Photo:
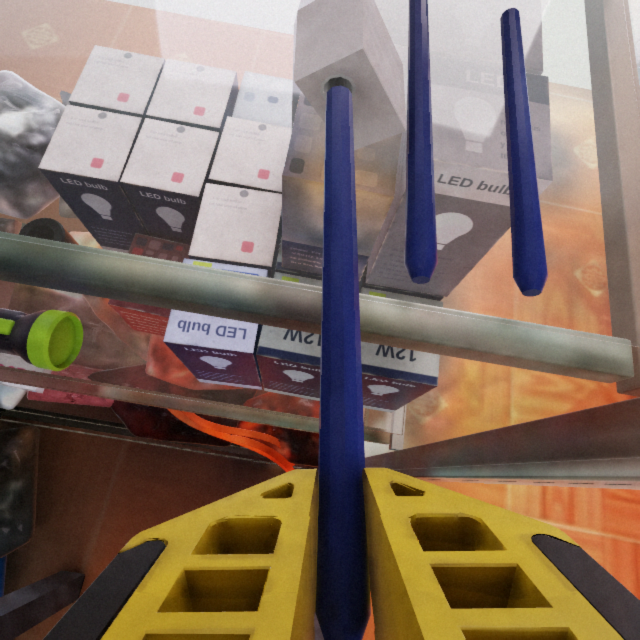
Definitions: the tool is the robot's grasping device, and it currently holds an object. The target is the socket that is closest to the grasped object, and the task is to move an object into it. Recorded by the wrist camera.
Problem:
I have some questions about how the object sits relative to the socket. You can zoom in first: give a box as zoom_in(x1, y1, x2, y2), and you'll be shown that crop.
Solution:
zoom_in(250, 0, 460, 210)
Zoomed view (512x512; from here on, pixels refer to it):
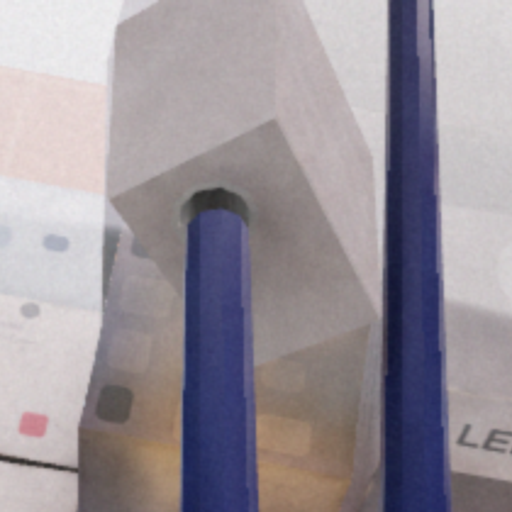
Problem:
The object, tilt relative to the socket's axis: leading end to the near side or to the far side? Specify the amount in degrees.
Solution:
Far side, 1°
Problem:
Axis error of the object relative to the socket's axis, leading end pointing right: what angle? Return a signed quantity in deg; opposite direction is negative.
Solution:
-1
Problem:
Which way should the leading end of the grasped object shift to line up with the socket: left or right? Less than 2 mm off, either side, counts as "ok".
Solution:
ok
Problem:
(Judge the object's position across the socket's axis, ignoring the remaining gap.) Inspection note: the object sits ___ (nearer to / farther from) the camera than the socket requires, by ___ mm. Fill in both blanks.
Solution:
Nearer to, 6.2 mm
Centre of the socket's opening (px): (214, 218)
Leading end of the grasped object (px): (216, 236)
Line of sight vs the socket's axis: 43°
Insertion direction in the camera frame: [0.02, -0.94, 0.34]
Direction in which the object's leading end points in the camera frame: [0.01, -0.94, 0.35]
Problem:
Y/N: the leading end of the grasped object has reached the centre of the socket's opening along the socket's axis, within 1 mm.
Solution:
No
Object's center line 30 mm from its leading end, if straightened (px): (214, 440)
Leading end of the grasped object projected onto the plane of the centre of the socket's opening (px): (217, 177)
